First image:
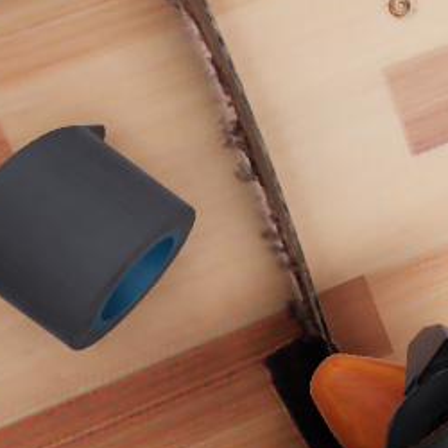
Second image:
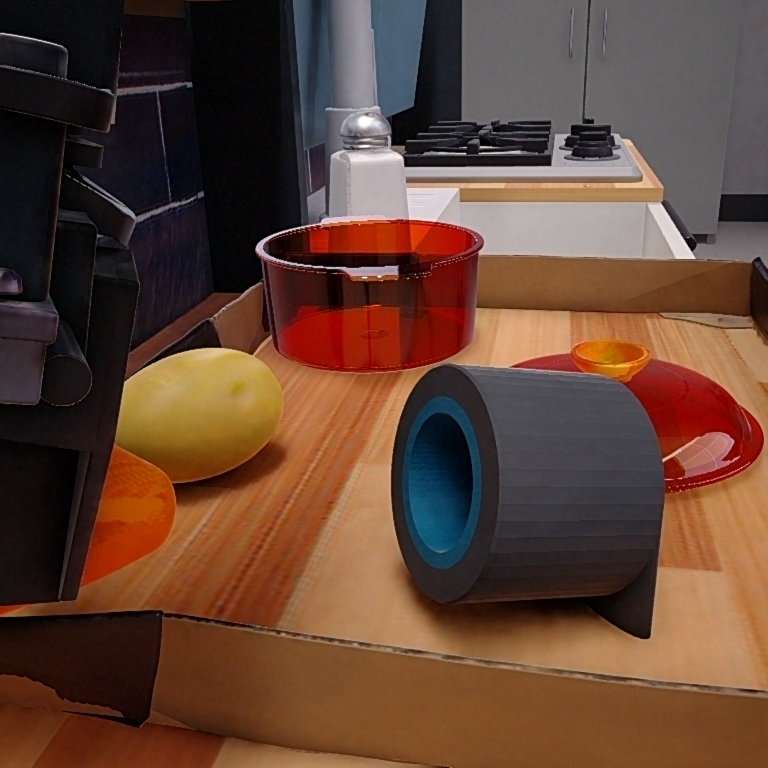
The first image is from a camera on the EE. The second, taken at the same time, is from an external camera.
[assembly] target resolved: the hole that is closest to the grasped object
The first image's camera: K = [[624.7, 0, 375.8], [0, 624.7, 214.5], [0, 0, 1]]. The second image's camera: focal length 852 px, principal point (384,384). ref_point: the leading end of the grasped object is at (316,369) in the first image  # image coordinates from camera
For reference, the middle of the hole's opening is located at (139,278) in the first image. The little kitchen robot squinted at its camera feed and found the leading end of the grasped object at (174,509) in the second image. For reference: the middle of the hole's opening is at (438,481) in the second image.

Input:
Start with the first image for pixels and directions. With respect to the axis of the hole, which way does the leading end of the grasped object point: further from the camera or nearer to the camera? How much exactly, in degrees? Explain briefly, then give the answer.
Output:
If it were straight, the grasped object would be seen about 95° from end-on
It's seen about 92° from end-on
Its rear end leans 95 - 92 = 3° nearer to the camera, so its leading end points further from the camera
Answer: 3° further
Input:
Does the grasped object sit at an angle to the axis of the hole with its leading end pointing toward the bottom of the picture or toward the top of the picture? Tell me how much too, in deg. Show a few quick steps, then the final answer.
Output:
Leading end at (316,369)
20 mm back along its center line: (381,412)
If it were straight, that would be at (379,415)
The difference has a component of 3.5 px toward the top of the picture
At about 4.02 px/mm, that's 3.5 / 4.02 = 0.9 mm
Its rear end leans asin(0.9 / 20) = 3° that way, so its leading end points toward the bottom of the picture
Answer: 3° down
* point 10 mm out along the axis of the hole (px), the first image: (170,302)
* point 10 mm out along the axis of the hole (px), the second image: (389,481)
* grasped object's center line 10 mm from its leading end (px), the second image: (108,509)
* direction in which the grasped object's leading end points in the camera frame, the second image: [0.89, 0.07, 0.46]
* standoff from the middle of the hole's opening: 49.9 mm
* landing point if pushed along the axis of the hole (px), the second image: (454,508)
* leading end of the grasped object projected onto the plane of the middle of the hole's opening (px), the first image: (159,253)
